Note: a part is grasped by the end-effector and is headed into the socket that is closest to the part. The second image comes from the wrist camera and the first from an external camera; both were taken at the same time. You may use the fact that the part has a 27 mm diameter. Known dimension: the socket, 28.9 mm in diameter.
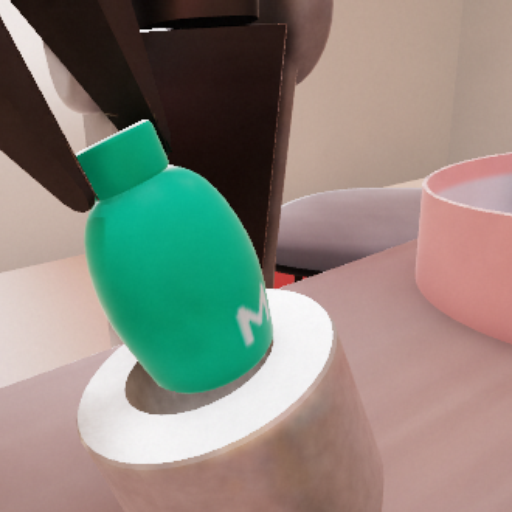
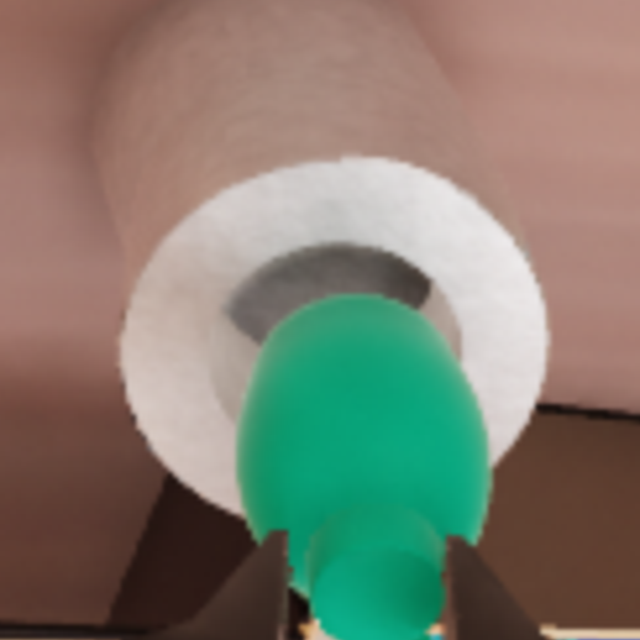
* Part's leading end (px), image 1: (213,352)
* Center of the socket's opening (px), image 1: (196,358)
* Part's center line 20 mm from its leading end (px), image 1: (167,256)
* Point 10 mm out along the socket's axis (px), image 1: (174,313)
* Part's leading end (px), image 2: (353,378)
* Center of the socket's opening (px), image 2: (335,357)
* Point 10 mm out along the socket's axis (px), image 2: (341,404)
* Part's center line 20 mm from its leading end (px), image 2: (364,477)
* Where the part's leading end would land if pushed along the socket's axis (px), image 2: (353,377)
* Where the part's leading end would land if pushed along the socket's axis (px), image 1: (213,353)

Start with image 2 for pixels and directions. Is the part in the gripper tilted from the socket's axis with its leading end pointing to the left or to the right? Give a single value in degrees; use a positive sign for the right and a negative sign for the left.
1

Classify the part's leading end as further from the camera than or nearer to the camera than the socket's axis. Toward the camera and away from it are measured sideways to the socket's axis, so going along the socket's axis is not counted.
Further

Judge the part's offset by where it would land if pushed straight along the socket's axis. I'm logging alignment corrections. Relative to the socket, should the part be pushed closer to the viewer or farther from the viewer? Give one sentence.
It should be pushed closer to the viewer.

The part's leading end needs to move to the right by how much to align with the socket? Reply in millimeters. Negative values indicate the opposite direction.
-2

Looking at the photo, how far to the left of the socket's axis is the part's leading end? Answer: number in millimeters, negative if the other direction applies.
-2

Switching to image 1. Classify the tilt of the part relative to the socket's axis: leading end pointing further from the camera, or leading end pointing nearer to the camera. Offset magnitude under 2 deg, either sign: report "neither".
neither

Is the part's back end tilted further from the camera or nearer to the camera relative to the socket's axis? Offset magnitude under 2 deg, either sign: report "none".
none

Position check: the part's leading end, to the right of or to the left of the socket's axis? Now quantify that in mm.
3 mm right

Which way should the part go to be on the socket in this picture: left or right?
left
